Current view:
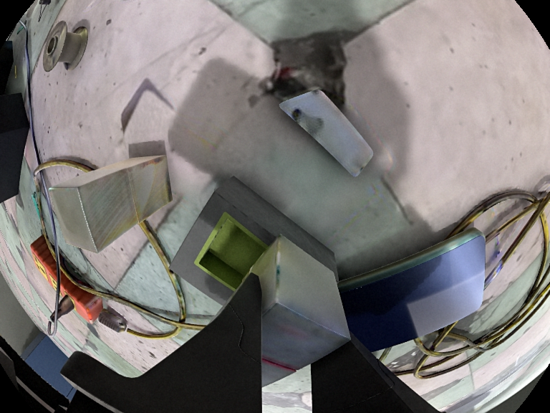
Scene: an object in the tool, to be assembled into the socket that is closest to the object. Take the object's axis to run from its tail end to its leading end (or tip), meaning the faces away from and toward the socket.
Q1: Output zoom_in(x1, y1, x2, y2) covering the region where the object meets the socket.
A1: zoom_in(150, 123, 440, 413)
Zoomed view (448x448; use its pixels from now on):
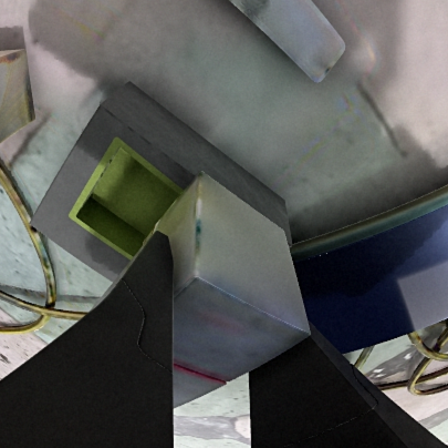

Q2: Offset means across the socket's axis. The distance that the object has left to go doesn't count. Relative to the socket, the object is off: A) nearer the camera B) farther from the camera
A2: A

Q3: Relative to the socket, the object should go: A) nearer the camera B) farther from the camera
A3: B

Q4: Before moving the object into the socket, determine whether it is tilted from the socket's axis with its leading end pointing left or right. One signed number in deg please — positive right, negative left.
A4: -5

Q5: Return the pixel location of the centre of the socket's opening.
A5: [140, 217]

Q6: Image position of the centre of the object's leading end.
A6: [214, 234]

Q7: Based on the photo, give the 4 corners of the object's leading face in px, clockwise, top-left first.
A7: [200, 169], [290, 228], [225, 283], [139, 236]

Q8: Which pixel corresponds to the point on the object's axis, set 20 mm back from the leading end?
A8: [214, 278]

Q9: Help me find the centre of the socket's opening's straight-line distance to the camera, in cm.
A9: 12.6 cm

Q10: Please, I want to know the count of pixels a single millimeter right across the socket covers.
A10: 2.7

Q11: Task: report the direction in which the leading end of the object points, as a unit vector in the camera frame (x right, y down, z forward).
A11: [0.04, -0.38, 0.92]

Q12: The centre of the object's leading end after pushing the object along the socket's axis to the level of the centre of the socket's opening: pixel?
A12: [216, 221]

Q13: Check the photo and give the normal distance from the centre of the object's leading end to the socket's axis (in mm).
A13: 27.7
